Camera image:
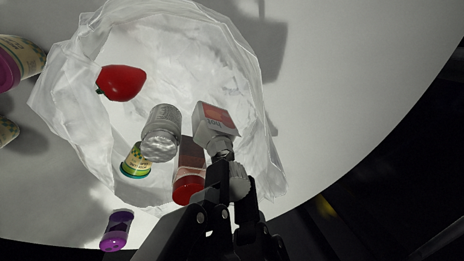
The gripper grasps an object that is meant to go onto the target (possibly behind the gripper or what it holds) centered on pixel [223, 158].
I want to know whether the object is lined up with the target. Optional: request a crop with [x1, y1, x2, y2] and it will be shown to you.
[160, 110, 260, 210]
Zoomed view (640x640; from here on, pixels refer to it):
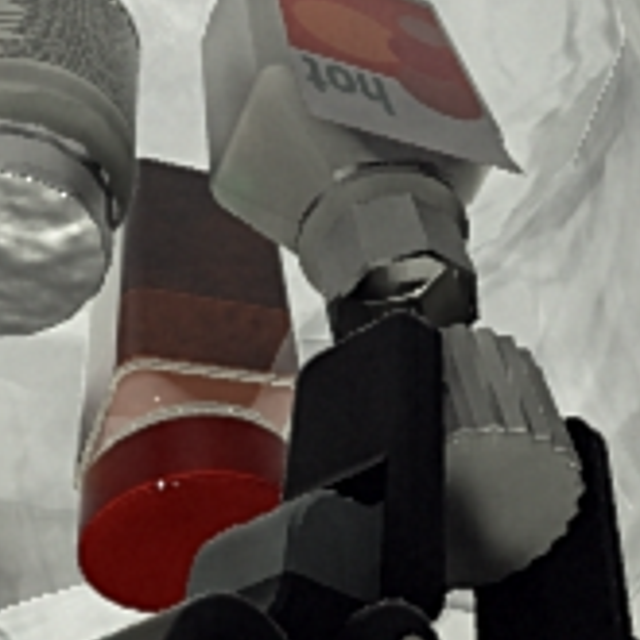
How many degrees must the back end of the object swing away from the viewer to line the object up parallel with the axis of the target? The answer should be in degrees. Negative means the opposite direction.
2
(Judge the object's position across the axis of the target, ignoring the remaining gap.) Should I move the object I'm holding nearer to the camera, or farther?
I should move it farther.
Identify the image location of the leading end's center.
[435, 410]
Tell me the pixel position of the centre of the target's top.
[405, 312]
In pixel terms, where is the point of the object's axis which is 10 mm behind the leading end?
[450, 464]
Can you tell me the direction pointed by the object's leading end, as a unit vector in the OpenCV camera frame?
[-0.24, -0.50, 0.83]
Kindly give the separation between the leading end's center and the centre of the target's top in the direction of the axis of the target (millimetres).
26.6 mm
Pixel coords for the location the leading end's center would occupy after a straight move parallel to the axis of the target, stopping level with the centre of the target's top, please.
[398, 290]
